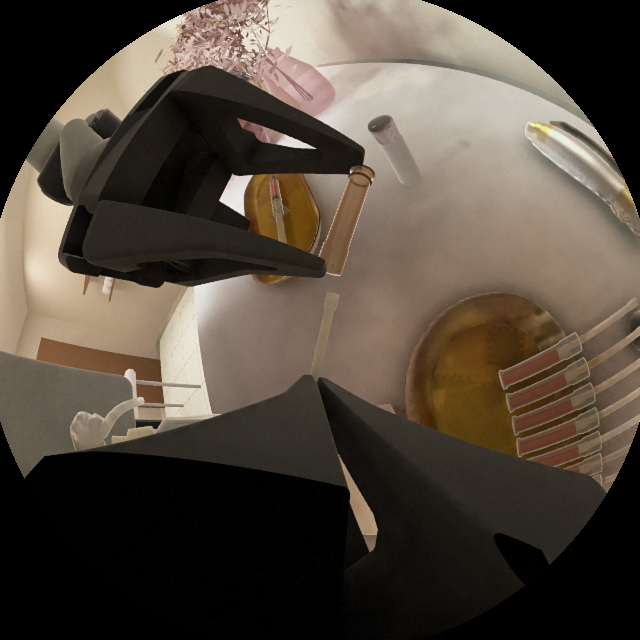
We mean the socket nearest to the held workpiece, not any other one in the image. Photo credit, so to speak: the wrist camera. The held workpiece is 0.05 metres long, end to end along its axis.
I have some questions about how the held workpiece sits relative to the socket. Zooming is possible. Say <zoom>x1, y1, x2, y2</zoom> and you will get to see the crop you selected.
<zoom>260, 240, 400, 380</zoom>
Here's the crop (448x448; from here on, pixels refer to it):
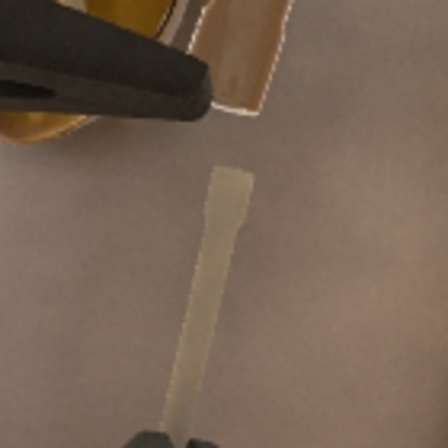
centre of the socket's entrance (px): [217, 98]
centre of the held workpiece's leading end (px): [234, 168]
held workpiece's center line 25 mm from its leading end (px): [181, 403]
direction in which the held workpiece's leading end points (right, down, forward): [0.21, -0.97, -0.13]
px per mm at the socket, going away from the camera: 1.5
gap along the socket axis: 7 mm
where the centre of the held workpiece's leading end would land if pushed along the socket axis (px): [253, 103]
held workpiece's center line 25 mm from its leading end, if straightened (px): [163, 404]

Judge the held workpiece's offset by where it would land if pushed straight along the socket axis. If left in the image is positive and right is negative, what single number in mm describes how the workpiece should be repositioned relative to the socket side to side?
+4 mm

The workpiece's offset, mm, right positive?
4 mm

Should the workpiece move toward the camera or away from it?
away

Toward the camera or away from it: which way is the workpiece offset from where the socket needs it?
Toward

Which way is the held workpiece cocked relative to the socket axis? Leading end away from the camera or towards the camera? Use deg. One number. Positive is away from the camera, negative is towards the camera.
-5

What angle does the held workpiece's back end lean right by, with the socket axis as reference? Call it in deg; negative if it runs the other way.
+4

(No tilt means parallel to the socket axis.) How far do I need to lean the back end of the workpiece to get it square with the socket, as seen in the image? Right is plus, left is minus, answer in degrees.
-4°
